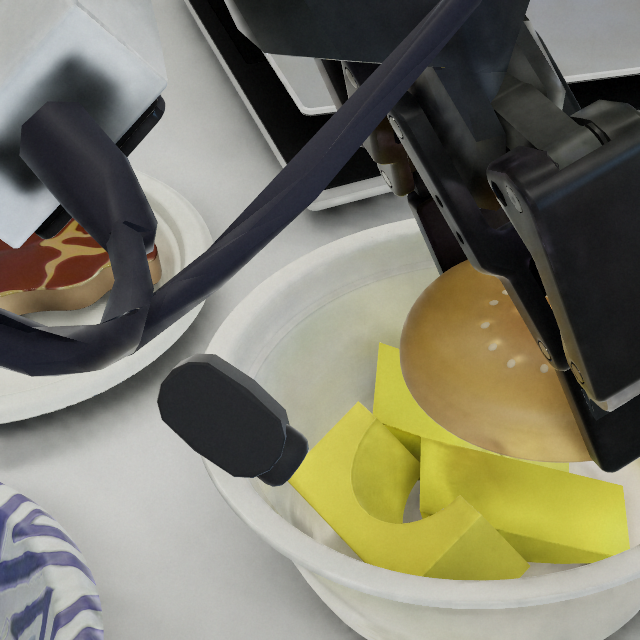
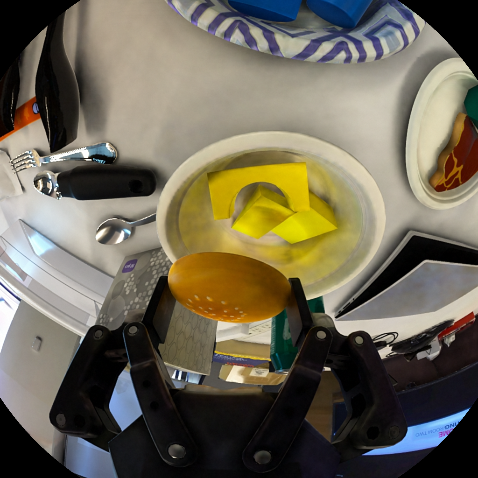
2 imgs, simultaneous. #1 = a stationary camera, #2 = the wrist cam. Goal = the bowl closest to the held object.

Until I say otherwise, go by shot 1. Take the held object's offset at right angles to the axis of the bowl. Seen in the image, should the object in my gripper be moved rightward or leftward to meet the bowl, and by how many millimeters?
Leftward, 18 mm
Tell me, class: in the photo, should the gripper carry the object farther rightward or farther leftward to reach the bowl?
It should carry it farther leftward.
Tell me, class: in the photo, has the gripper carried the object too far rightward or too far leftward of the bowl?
It has carried it too far rightward.
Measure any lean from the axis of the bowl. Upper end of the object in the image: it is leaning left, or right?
right
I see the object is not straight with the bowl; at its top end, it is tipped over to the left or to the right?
It is tipped to the right.
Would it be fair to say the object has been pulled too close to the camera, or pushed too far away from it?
pulled
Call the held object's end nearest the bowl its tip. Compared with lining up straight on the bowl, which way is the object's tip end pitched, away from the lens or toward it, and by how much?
Toward the lens, 2°
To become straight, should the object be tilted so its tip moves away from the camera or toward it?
It should be tilted so its tip moves away from the camera.
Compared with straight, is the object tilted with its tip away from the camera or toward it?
It's tilted with its tip toward the camera.
